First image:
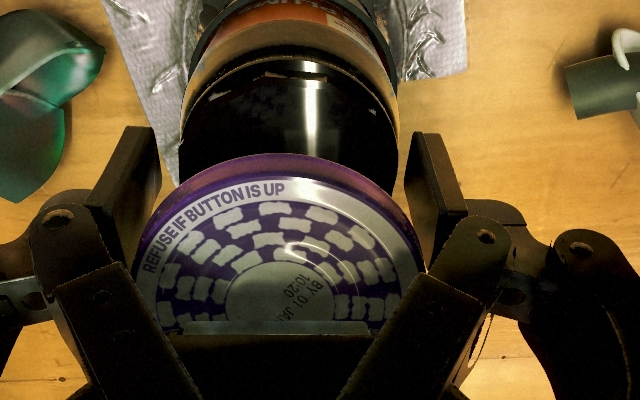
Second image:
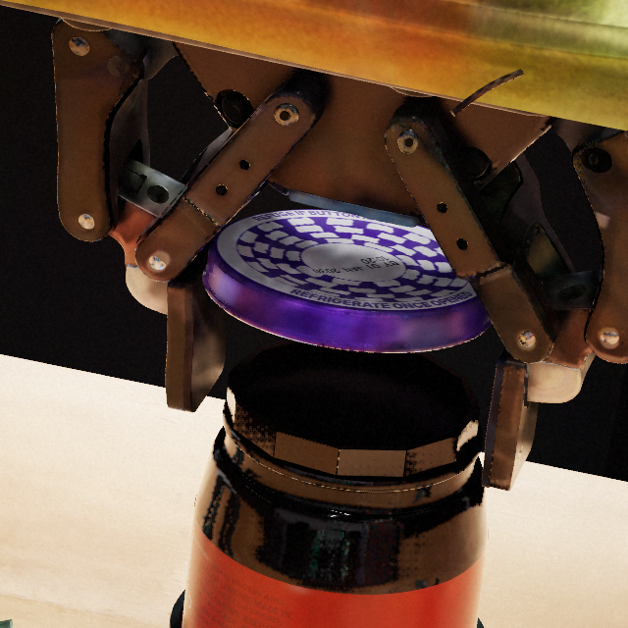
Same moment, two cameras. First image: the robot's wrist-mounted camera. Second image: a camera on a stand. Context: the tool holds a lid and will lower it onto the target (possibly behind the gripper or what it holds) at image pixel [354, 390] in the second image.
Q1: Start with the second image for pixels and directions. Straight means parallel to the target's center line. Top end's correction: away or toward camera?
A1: toward
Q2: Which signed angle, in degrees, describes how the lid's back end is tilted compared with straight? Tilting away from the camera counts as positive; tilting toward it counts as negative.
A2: +4°
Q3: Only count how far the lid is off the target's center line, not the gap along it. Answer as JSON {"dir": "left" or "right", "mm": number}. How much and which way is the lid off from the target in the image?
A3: {"dir": "left", "mm": 3.7}
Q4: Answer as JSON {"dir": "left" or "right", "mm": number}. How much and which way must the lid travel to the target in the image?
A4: {"dir": "right", "mm": 3.7}
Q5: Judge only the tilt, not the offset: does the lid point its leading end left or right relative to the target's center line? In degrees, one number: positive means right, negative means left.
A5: -1
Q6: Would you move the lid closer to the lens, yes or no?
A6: No
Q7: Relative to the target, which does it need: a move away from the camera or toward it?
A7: away
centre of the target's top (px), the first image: (287, 183)
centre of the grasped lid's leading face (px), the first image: (281, 286)
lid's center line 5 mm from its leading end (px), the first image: (280, 299)
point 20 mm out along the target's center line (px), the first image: (285, 222)
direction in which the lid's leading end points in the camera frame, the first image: [-0.03, -0.43, 0.90]
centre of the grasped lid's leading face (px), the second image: (349, 295)
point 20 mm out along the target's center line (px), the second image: (363, 313)
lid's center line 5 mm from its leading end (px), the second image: (351, 274)
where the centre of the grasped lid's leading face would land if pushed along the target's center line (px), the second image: (336, 409)
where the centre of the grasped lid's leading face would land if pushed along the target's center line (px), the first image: (284, 220)
